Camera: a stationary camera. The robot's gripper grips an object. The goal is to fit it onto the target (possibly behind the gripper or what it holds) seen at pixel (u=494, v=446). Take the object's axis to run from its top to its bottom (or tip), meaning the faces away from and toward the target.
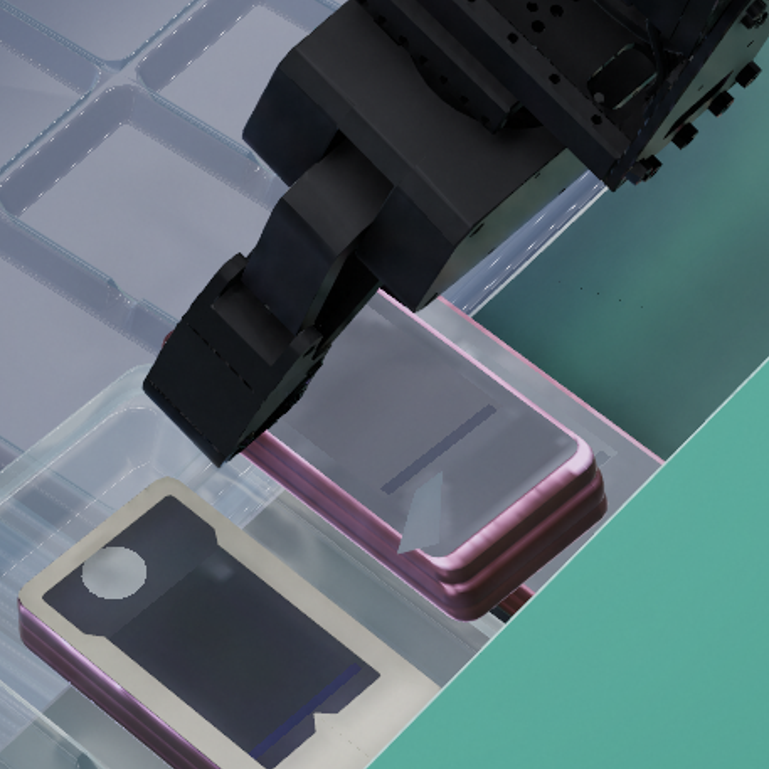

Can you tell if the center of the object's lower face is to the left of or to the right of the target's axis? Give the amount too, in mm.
27 mm left

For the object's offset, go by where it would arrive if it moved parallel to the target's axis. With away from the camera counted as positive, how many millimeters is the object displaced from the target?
-3 mm

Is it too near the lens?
Yes

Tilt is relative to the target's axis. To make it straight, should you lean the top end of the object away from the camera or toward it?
toward

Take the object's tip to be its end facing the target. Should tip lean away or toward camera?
away

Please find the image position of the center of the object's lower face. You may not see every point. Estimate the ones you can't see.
[384, 448]

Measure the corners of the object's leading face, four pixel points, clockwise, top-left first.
[153, 388], [307, 275], [617, 508], [465, 632]

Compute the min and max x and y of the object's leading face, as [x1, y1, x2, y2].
[153, 275, 617, 632]

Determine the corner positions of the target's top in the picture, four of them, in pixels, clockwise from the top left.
[271, 390], [424, 274], [719, 503], [568, 629]

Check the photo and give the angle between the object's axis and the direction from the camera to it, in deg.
39.5

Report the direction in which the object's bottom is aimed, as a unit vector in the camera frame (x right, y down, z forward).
[-0.06, 0.65, 0.76]

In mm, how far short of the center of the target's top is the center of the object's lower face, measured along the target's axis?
3 mm

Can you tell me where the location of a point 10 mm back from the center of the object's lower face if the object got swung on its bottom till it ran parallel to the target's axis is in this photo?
[384, 423]

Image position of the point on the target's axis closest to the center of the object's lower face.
[494, 440]

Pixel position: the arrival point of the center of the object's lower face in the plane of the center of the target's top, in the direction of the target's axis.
[384, 454]
